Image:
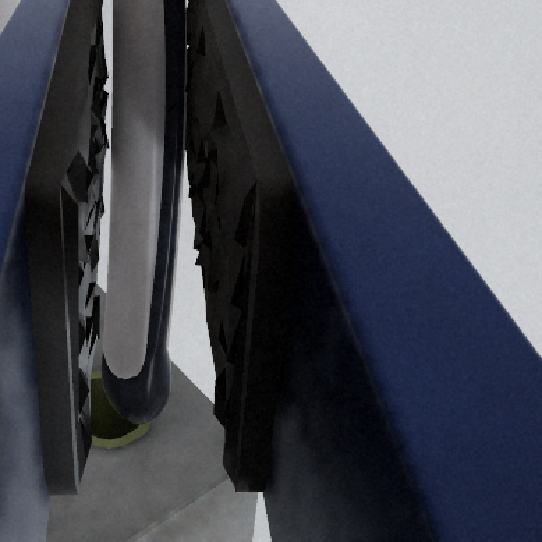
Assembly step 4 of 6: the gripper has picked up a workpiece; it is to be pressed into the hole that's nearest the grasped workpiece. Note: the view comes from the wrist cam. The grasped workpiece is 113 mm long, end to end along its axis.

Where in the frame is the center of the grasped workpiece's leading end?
(135, 402)
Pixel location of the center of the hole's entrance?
(107, 406)
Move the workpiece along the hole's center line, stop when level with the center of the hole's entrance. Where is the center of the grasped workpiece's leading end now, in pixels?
(135, 447)
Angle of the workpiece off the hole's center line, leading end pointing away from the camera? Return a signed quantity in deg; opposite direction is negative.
1
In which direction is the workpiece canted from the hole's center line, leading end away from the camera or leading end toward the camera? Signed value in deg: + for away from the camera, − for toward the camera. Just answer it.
1
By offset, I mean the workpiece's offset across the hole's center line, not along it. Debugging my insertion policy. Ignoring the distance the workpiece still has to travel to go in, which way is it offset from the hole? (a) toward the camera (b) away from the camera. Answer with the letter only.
a
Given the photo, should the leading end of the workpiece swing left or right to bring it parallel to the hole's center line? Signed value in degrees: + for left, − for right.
0
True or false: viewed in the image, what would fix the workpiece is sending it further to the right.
False
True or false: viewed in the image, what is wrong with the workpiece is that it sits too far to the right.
True
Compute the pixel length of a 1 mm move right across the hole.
6.1
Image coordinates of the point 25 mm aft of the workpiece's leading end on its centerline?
(138, 269)
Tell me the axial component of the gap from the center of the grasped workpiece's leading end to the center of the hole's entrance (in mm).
9.7
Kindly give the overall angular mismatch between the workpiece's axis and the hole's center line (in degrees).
1
